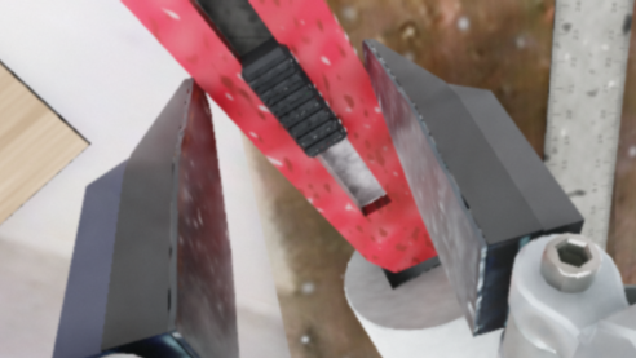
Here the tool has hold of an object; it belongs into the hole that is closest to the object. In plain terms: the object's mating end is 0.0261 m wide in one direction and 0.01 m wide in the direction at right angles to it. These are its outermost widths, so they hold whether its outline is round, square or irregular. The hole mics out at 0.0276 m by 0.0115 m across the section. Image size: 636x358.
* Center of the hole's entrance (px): [426, 256]
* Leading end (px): [423, 248]
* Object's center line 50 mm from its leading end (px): [339, 132]
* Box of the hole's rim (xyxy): [381, 226, 474, 289]
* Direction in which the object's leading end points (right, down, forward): [0.42, 0.55, 0.73]
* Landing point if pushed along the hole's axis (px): [427, 257]
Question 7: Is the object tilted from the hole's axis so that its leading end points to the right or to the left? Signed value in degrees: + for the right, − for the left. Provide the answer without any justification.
8
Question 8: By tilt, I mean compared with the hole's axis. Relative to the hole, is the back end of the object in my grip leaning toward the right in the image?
No
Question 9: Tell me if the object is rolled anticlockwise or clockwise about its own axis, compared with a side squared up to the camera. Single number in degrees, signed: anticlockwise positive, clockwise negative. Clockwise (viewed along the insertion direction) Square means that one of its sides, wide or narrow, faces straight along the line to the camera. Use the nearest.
-10
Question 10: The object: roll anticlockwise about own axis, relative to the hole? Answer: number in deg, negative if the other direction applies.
-8
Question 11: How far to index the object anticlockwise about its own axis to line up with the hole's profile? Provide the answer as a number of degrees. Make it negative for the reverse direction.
8
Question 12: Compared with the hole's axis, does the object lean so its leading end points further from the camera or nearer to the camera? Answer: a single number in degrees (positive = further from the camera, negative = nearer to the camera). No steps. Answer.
9
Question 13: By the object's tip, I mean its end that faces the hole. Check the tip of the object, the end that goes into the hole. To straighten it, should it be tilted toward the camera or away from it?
Toward the camera
